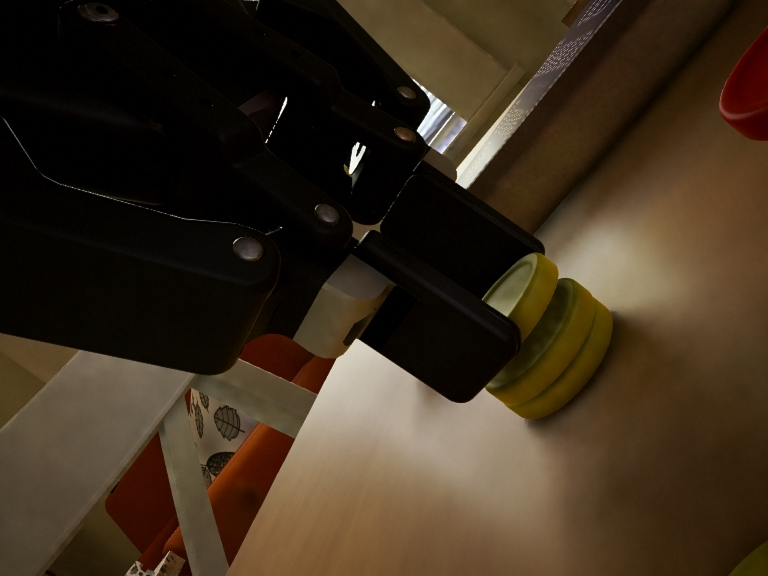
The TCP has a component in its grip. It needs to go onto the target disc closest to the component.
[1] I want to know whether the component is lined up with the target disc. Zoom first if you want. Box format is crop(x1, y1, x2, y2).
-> crop(430, 250, 650, 470)
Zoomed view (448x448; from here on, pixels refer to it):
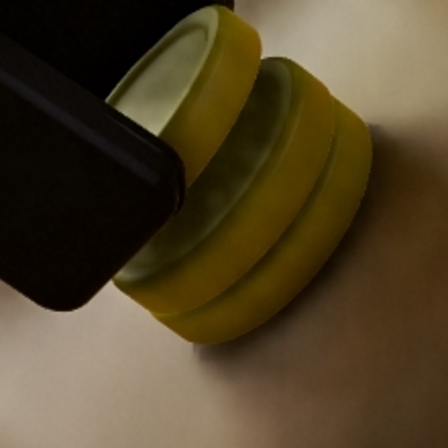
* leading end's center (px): [168, 146]
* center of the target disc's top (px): [194, 168]
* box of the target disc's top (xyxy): [102, 53, 299, 288]
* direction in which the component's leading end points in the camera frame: [0.81, 0.59, 0.06]
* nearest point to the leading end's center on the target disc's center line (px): [168, 148]
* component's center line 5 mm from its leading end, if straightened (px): [133, 120]
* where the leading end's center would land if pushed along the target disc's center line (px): [194, 165]
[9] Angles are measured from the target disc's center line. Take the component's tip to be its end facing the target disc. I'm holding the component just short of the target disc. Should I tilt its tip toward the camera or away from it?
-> Away from the camera.
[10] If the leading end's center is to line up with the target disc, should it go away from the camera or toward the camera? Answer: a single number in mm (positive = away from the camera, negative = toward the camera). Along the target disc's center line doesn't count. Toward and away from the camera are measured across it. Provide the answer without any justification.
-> -0.3
